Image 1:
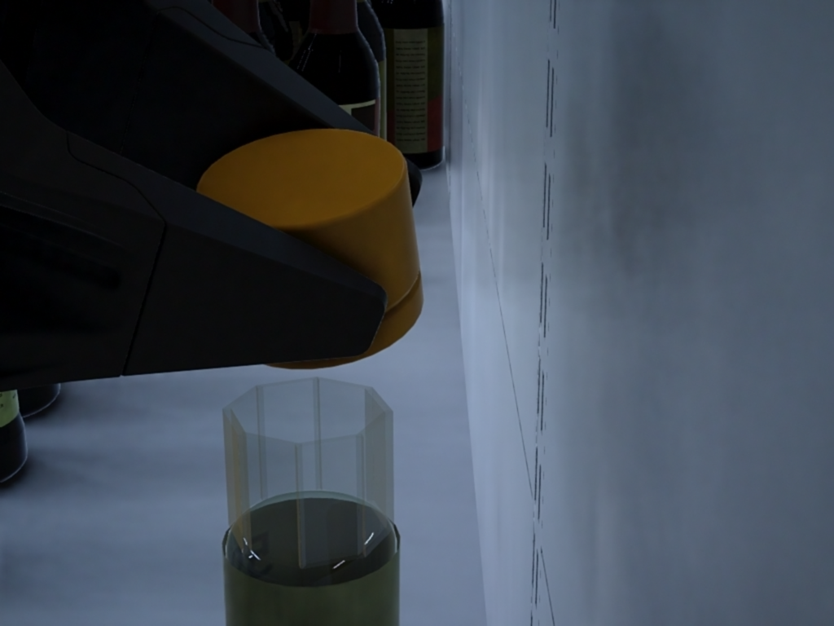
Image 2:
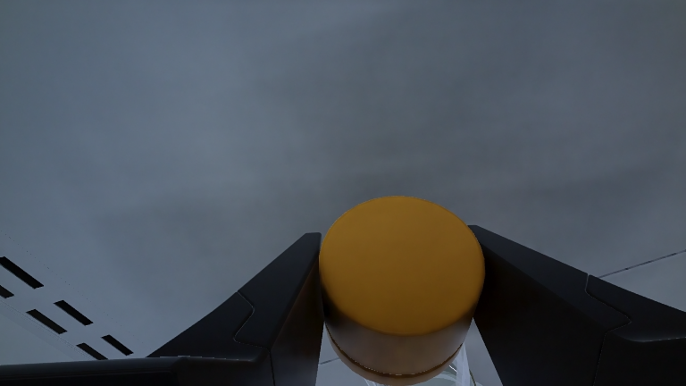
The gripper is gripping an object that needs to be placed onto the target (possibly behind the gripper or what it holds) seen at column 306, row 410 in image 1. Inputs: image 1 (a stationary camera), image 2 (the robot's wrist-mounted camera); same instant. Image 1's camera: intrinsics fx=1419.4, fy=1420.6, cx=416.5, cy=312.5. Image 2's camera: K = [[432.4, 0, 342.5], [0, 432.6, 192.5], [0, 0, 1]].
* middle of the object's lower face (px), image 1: (322, 311)
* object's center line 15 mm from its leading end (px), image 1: (308, 232)
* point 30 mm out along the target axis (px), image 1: (301, 238)
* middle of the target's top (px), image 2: (411, 356)
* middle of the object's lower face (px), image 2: (394, 315)
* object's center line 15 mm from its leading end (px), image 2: (398, 283)
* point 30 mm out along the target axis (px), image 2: (389, 297)
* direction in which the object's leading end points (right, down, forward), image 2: [0.04, 0.67, 0.74]
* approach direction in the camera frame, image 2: [0.27, 0.69, 0.67]
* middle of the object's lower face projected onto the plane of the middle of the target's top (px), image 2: (406, 347)
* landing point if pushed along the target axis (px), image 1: (324, 408)

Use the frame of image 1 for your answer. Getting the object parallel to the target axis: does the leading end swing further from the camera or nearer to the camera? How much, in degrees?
12.0 degrees nearer

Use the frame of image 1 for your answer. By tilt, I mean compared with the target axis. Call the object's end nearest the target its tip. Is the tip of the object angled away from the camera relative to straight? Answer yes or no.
yes
